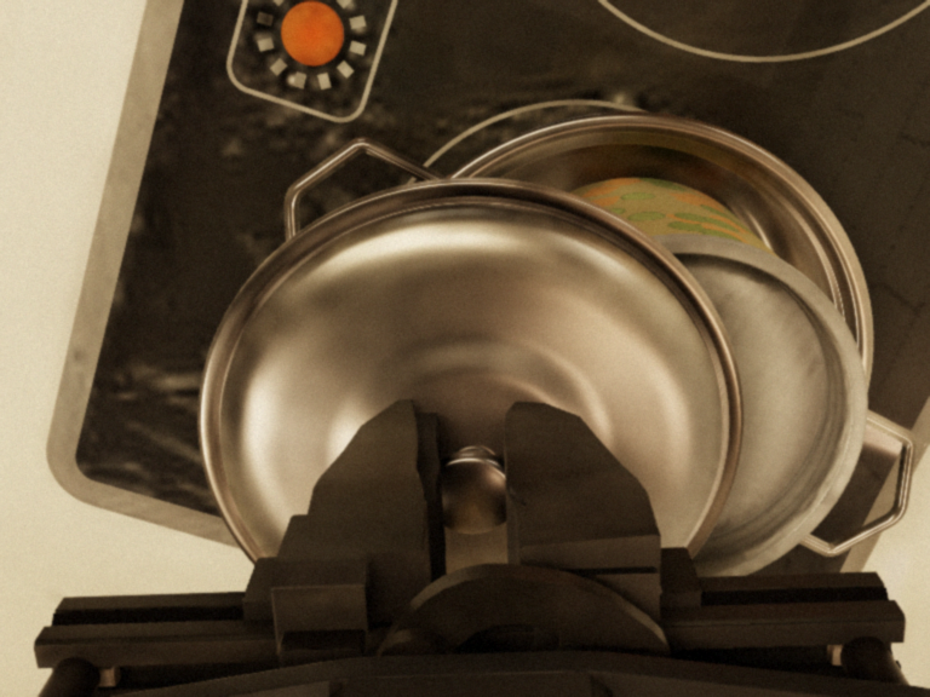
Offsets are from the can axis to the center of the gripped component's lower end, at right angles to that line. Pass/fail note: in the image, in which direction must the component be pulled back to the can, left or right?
Right

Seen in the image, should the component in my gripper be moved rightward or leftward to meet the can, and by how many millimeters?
Rightward, 34 mm

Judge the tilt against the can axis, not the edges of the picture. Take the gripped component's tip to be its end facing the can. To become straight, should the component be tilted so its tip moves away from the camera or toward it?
It should be tilted so its tip moves away from the camera.
